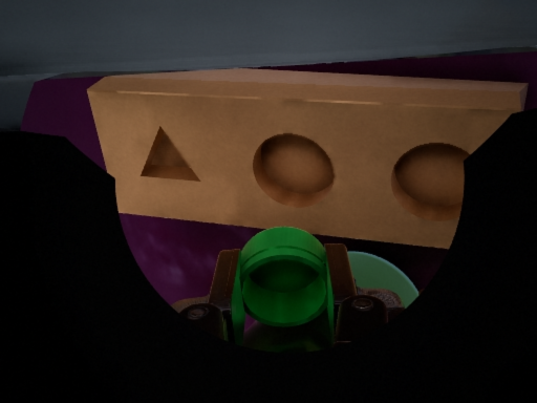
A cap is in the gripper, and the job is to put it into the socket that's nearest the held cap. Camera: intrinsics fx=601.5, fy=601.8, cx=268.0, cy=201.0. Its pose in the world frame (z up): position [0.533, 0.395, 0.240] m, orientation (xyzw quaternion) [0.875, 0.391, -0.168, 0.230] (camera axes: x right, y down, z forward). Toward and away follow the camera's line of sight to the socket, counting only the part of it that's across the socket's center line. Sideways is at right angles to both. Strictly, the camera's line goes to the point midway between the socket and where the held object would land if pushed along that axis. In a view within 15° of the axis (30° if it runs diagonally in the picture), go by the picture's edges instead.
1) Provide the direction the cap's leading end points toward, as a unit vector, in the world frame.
[-0.51, -0.13, -0.85]
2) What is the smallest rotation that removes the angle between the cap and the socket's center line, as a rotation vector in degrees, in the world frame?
[10, -13, -4]
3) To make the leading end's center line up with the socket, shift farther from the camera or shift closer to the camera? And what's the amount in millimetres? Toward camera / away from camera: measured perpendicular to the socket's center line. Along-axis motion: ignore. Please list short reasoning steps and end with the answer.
Leading end at (283, 259), socket at (292, 171)
Gap along the axis ≈ 33.2 mm
Pushed straight in, it lands at (307, 206)
Its miss has a component of 24.5 px farther from the camera
Scale that way ≈ 2.22 px/mm
Offset = 24.5 / 2.22 = 11.0 mm
=> 11.0 mm closer
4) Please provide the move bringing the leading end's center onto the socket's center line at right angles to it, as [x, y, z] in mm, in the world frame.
[-12.7, 7.2, 4.5]
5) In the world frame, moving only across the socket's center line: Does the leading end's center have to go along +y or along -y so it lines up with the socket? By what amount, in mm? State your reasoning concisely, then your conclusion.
Move right ≈ -10.6 mm, along [0.91, 0.30, -0.27]
Move farther from the camera ≈ -11.0 mm, along [0.27, -0.95, -0.14]
y: -10.6 × 0.3 + -11.0 × -0.95 = 7.3 mm
=> 7.3 mm +y
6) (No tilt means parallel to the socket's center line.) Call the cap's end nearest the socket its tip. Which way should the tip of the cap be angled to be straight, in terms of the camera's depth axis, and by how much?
Toward the camera, 6°
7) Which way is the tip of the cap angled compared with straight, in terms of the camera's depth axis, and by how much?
Away from the camera, 6°
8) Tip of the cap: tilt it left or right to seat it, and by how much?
Right by 15°
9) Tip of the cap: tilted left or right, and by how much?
Left by 15°
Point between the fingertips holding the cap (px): (284, 272)
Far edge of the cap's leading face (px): (269, 289)
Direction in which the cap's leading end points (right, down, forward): [0.01, -0.54, 0.84]
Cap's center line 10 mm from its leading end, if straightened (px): (275, 278)
